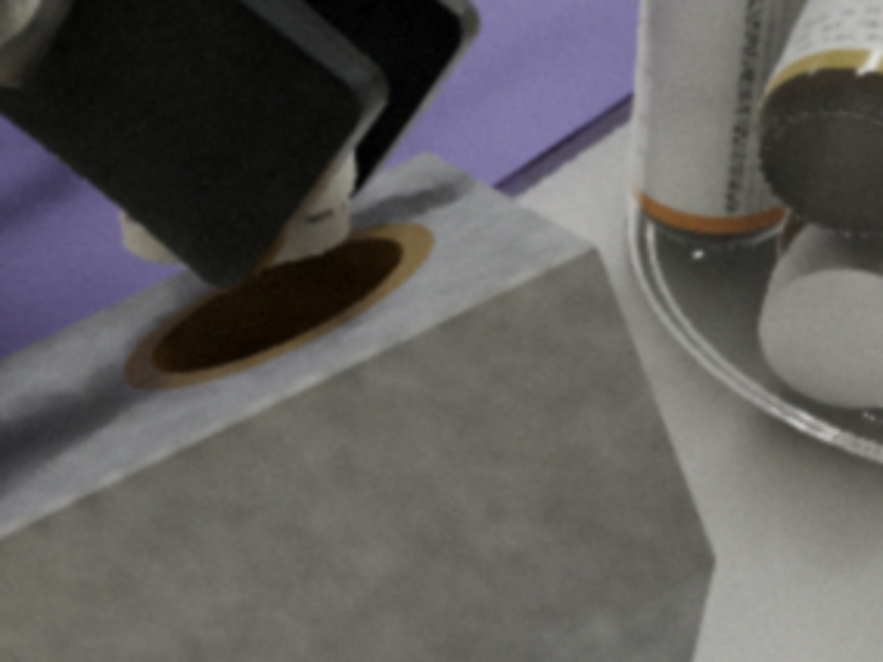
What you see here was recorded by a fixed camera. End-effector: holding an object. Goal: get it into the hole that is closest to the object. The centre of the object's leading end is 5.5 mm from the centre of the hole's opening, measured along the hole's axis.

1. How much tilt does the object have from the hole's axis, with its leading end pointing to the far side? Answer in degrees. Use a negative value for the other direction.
3
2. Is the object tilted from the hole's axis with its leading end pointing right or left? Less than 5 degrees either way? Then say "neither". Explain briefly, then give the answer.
Leading end at [236, 236]
10 mm back along its center line: [230, 126]
If it were straight, that would be at [189, 136]
The difference has a component of 40.9 px right
At about 11.26 px/mm, that's 40.9 / 11.26 = 3.6 mm
Its rear end leans asin(3.6 / 10) = 21° that way, so its leading end points left
=> left
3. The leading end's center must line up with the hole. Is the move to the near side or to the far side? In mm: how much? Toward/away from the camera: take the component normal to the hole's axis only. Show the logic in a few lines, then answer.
Leading end at [236, 236], hole at [275, 303]
Gap along the axis ≈ 5.5 mm
Pushed straight in, it lands at [260, 289]
Its miss has a component of 19.5 px to the far side
Scale that way ≈ 2.91 px/mm
Offset = 19.5 / 2.91 = 6.7 mm
=> 6.7 mm to the near side
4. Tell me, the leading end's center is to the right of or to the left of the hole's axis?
left
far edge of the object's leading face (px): [225, 207]
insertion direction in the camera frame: [0.42, 0.83, 0.36]
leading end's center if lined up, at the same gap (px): [250, 248]
